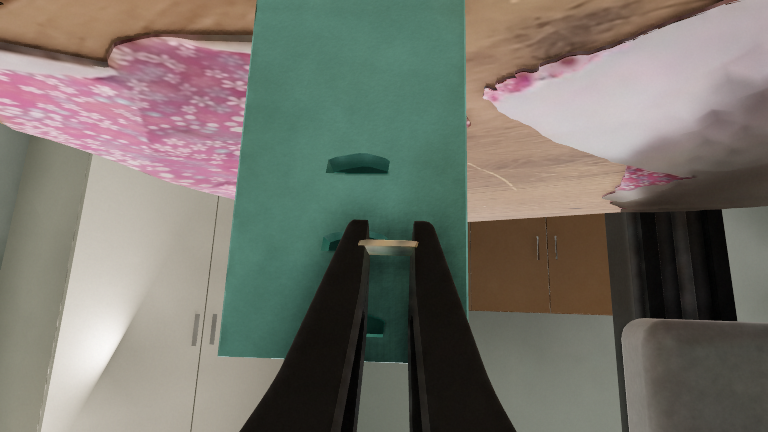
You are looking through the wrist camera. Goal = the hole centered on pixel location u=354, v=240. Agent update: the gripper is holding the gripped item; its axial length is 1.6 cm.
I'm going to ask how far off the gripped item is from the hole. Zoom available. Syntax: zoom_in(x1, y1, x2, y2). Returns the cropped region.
zoom_in(280, 110, 500, 330)
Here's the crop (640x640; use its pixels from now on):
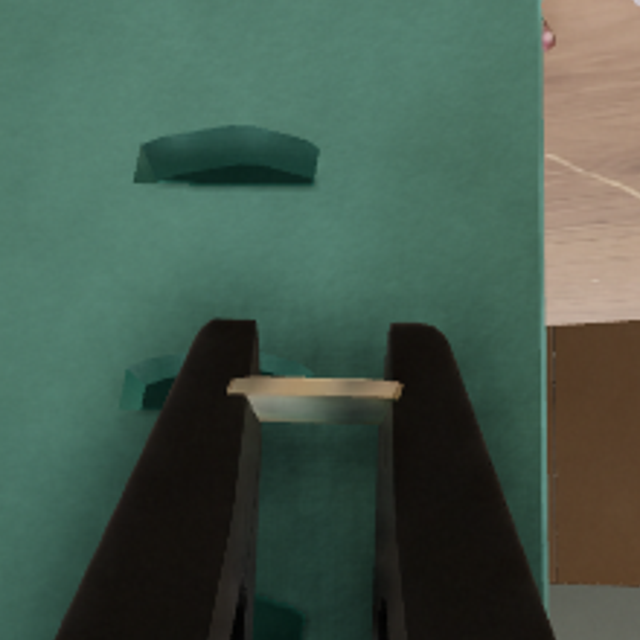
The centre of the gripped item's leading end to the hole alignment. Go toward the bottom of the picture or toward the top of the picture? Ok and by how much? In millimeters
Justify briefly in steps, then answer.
Leading end at (315, 414), hole at (216, 379)
Gap along the axis ≈ 9.9 mm
Pushed straight in, it lands at (317, 431)
Its miss has a component of 52.3 px toward the bottom of the picture
Scale that way ≈ 13.02 px/mm
Offset = 52.3 / 13.02 = 4.0 mm
Answer: Up, 4.0 mm
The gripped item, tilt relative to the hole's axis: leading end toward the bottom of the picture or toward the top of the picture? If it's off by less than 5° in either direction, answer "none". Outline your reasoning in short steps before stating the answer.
Leading end at (315, 414)
10 mm back along its center line: (314, 397)
If it were straight, that would be at (313, 394)
The difference has a component of 3.6 px toward the bottom of the picture
At about 16.56 px/mm, that's 3.6 / 16.56 = 0.2 mm
Its rear end leans asin(0.2 / 10) = 1° that way, so its leading end points toward the top of the picture
Answer: none
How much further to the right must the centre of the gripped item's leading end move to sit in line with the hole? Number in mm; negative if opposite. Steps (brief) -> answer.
Leading end at (315, 414), hole at (216, 379)
Gap along the axis ≈ 9.9 mm
Pushed straight in, it lands at (317, 431)
Its miss has a component of 101.6 px to the right
Scale that way ≈ 13.08 px/mm
Offset = 101.6 / 13.08 = 7.8 mm
Answer: -7.8
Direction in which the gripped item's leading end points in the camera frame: [0.02, 0.19, 0.98]
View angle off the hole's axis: 10°
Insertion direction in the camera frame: [0.02, 0.21, 0.98]
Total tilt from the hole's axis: 1°
